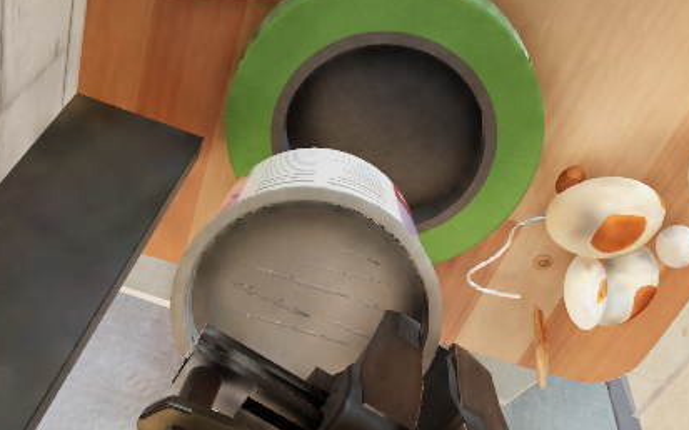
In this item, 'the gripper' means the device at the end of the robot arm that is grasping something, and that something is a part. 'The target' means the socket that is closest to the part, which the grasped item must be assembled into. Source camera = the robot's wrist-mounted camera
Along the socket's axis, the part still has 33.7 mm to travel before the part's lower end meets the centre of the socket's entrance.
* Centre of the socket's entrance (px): [383, 144]
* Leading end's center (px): [315, 250]
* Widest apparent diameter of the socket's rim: 203 px
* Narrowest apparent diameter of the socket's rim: 185 px
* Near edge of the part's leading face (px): [322, 148]
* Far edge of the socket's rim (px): [373, 229]
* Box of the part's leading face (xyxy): [213, 147, 417, 342]
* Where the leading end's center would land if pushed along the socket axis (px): [323, 194]

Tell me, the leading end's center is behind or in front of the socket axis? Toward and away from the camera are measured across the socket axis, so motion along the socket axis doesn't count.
Behind

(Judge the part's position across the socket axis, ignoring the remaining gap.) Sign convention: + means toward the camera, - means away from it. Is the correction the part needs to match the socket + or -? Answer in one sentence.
The correction is +.

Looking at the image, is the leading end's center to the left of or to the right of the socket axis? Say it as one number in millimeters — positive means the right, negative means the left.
-18.2

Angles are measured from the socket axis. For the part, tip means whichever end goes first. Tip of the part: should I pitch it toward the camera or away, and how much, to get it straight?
Toward, 16.7°
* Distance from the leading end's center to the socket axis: 27.5 mm
